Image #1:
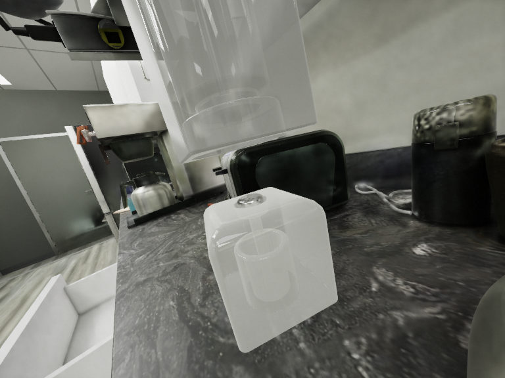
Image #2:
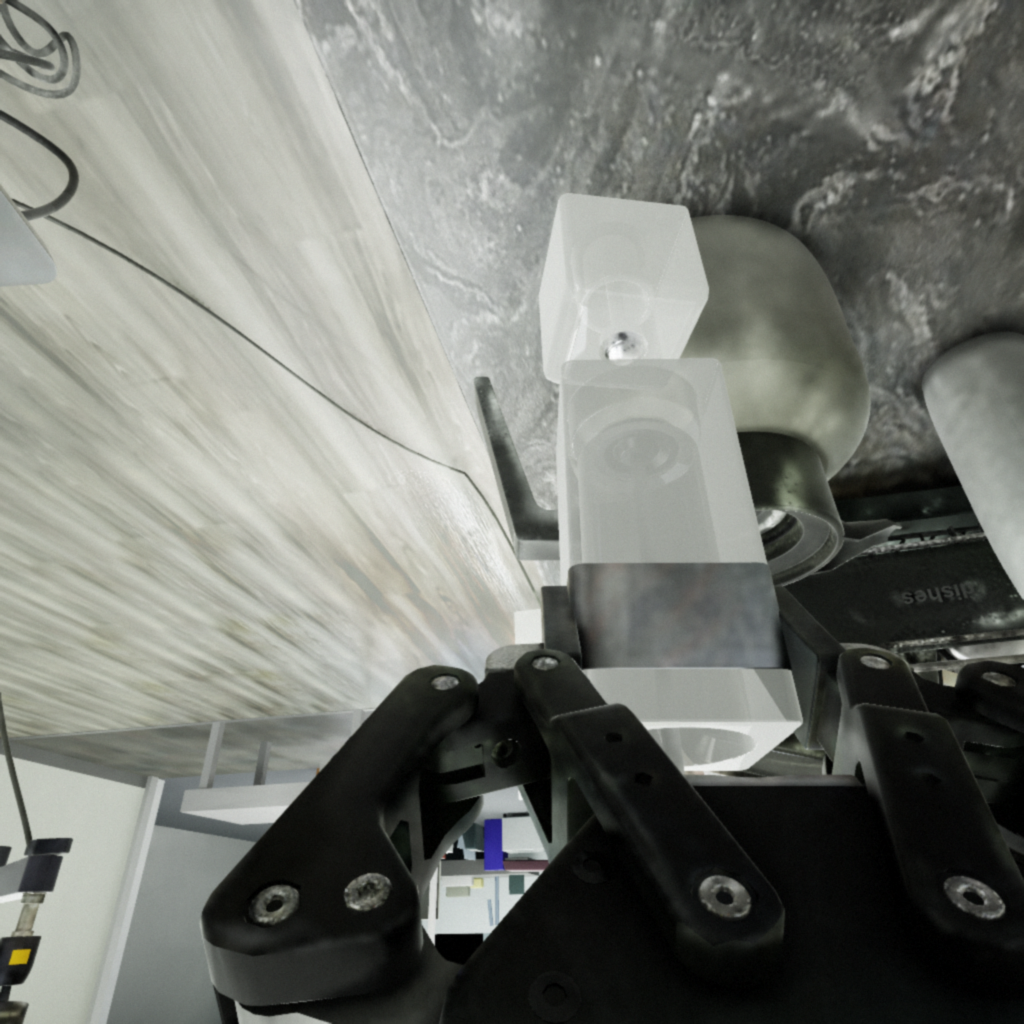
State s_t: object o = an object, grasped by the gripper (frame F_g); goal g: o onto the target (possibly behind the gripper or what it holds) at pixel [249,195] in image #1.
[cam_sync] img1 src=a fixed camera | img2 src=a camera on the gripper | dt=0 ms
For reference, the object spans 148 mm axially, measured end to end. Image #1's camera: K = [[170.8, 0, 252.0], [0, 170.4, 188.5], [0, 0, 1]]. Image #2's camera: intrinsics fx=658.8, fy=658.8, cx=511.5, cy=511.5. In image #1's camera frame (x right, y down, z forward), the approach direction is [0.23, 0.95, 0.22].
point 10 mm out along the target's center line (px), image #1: (244, 174)
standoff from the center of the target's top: 22.3 mm
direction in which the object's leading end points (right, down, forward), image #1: [0.26, 0.94, 0.21]
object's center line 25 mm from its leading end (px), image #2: (638, 474)
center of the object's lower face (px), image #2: (631, 411)
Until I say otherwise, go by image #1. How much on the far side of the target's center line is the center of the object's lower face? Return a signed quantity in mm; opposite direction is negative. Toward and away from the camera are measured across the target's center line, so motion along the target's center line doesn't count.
-2.1
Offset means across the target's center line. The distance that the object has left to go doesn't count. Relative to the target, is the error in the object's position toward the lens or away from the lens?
Toward the lens
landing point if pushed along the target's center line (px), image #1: (251, 196)
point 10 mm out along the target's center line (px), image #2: (627, 378)
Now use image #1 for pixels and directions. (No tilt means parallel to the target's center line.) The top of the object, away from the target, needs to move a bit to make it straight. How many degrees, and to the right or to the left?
2° to the right
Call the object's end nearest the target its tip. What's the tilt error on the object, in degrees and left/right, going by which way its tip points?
2° right
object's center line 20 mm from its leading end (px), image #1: (225, 97)
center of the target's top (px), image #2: (624, 355)
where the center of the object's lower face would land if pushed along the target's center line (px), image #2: (623, 361)
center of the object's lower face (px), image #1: (239, 147)
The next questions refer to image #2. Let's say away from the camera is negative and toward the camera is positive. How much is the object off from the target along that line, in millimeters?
-2.3 mm
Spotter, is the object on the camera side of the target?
No
